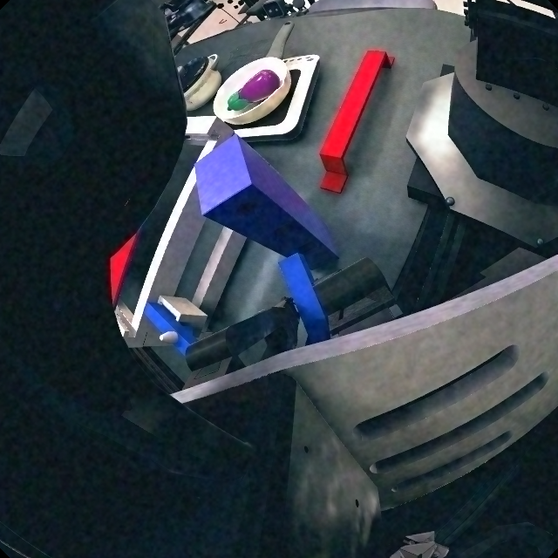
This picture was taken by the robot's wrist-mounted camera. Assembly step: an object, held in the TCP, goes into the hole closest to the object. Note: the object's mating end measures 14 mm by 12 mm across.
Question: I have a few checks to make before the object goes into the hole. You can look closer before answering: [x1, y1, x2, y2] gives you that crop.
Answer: [180, 160, 360, 340]
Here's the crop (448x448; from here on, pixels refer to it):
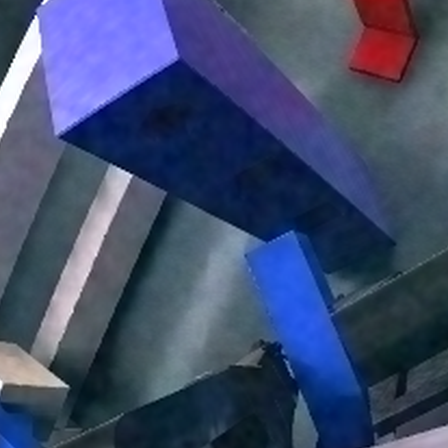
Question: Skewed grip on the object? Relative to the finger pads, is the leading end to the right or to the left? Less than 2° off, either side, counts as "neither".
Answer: Right
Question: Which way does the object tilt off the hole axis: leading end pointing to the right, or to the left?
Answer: Left
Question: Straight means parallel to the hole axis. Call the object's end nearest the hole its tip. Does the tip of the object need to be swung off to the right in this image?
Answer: Yes.
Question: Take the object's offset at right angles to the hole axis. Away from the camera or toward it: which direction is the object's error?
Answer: Toward the camera.
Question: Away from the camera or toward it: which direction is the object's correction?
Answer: Away from the camera.
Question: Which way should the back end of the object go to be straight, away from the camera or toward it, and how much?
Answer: Toward the camera, 8.9 degrees.
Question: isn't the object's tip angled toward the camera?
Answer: yes
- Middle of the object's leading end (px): (276, 244)
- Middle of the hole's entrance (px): (255, 179)
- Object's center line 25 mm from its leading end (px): (315, 336)
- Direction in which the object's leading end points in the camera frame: [-0.38, -0.91, 0.16]
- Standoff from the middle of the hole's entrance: 24.0 mm
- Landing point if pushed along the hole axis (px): (249, 163)
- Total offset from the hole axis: 10.4 mm
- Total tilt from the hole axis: 10.2°
